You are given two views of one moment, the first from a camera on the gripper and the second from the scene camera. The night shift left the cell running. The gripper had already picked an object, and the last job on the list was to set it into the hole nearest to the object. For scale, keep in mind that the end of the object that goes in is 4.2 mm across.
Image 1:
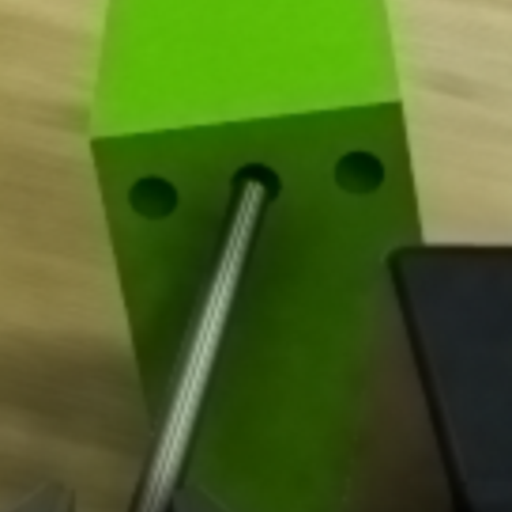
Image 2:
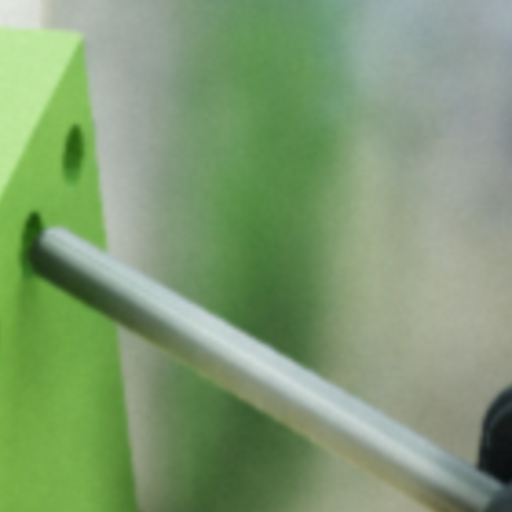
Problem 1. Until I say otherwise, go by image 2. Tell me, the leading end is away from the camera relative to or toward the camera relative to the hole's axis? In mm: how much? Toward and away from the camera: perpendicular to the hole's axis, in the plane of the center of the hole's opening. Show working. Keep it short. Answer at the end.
Image 2: leading end at (38, 245), hole at (31, 246)
Image 1: leading end at (253, 186), hole at (255, 185)
Let g be the gap along the axis, d the offset away from image 2's camera, and s the offset downward in image 2
s ≈ -0.1 mm
In image 2 it looks 0.5 mm out along the axis: 0.95 g + 0.3 d = 0.5
In image 1 it looks -0.3 mm across the axis (right is positive): 0.84 d - 0.54 s = -0.3
Solving: g = 0.7 mm, d = -0.4 mm
Final answer: 0.4 mm toward
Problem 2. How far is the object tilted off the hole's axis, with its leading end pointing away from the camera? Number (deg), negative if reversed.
+5
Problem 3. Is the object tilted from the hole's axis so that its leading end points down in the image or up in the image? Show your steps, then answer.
Leading end at (38, 245)
30 mm back along its center line: (380, 446)
If it were straight, that would be at (433, 288)
The difference has a component of 162.6 px down in the image
At about 14.07 px/mm, that's 162.6 / 14.07 = 11.6 mm
Its rear end leans asin(11.6 / 30) = 23° that way, so its leading end points up in the image
Final answer: up
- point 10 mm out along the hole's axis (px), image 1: (256, 247)
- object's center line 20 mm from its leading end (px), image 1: (201, 353)
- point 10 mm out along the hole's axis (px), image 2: (156, 259)
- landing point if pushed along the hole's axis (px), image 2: (30, 244)
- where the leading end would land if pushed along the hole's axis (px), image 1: (253, 182)
